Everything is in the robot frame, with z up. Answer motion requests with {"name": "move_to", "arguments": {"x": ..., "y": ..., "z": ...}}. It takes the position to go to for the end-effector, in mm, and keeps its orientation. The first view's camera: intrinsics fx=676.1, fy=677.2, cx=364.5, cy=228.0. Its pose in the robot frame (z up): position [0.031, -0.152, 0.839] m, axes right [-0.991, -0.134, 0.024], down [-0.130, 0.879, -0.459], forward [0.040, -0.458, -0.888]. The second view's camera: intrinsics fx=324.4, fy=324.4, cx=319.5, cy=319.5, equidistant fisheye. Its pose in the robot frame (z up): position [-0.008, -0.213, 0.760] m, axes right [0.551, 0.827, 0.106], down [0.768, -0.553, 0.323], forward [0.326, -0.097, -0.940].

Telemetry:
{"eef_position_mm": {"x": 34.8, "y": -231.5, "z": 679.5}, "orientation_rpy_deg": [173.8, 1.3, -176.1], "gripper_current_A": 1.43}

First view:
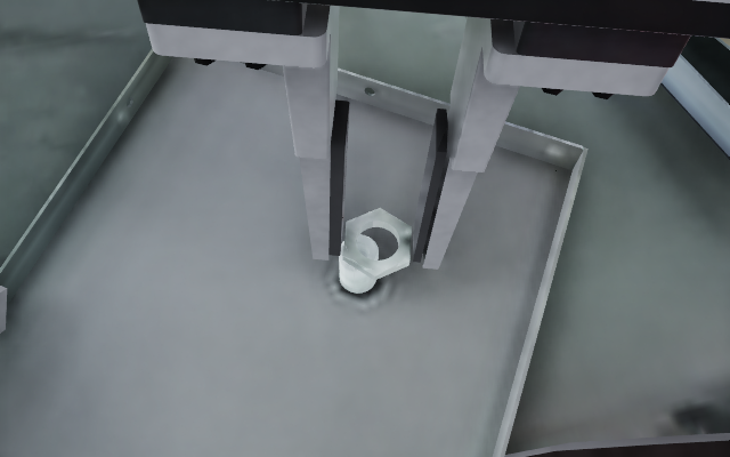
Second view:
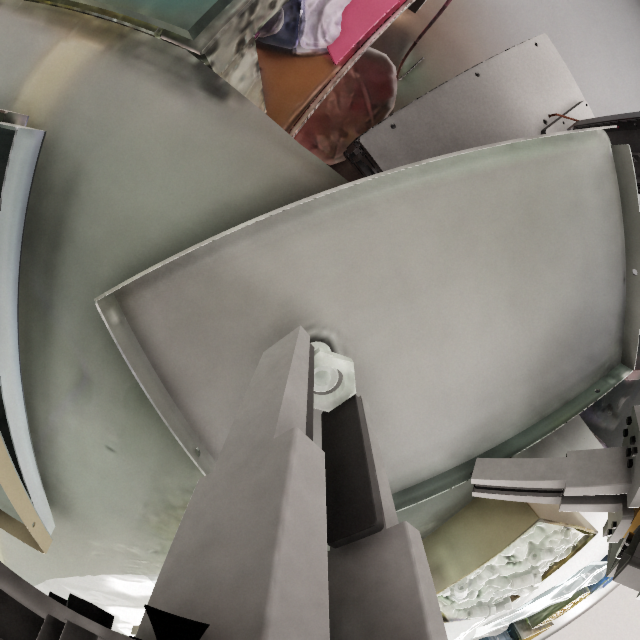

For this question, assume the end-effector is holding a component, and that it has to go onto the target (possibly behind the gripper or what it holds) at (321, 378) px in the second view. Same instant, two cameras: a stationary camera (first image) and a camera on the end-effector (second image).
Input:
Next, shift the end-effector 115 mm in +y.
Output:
{"name": "move_to", "arguments": {"x": 34.8, "y": -116.5, "z": 679.5}}
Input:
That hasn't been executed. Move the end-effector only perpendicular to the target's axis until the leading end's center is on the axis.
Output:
{"name": "move_to", "arguments": {"x": 39.7, "y": -233.9, "z": 679.5}}
